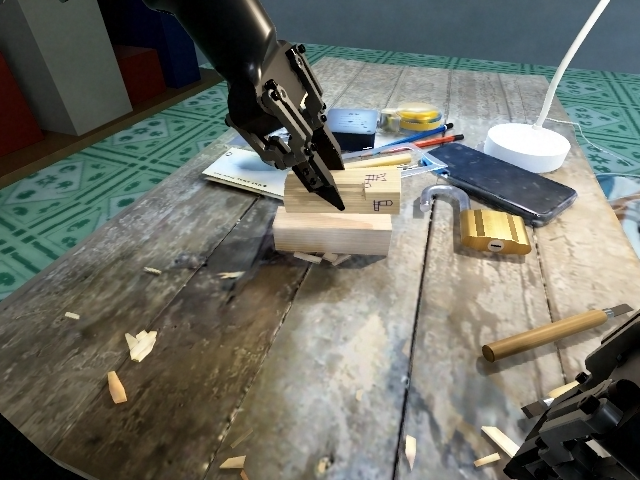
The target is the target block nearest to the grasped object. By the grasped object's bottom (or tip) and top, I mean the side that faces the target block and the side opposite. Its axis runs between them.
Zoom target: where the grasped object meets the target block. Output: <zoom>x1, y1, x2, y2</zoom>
<zoom>210, 60, 450, 300</zoom>
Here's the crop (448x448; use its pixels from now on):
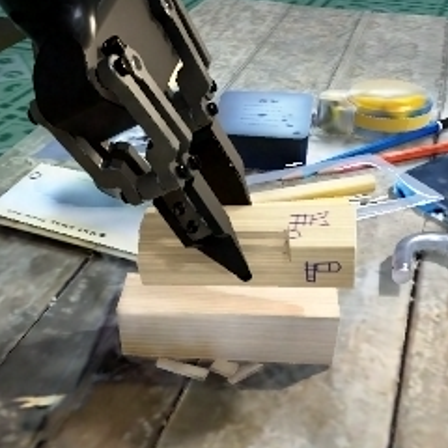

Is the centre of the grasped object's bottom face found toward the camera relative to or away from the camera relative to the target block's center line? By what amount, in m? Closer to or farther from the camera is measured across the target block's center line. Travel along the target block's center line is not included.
Toward, 0.0009 m

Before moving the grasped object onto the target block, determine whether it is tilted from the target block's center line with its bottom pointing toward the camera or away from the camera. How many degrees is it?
Away, 7°

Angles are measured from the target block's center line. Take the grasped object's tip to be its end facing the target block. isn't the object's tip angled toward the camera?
no

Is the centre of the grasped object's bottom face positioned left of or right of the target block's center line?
Right

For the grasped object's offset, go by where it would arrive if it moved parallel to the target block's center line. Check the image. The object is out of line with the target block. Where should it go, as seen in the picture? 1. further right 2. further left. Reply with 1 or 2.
2

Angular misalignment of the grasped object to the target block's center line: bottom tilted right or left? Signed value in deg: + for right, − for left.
8

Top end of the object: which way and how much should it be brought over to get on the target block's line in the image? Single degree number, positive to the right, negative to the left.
8°

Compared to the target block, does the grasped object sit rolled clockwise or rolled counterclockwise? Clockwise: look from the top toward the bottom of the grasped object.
Clockwise

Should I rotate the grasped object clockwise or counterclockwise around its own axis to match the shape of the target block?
Counterclockwise
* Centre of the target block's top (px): (228,293)
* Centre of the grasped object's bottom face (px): (248,265)
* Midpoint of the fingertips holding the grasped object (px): (251,257)
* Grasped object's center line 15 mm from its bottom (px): (245,241)
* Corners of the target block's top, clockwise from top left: (126,271), (335,279), (341,318), (116,309)
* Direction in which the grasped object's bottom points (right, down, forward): [0.14, 0.69, 0.71]
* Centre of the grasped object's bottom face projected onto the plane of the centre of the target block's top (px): (247,295)
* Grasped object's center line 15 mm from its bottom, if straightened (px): (250,238)
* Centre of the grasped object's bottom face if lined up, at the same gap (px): (229,264)
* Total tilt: 10°
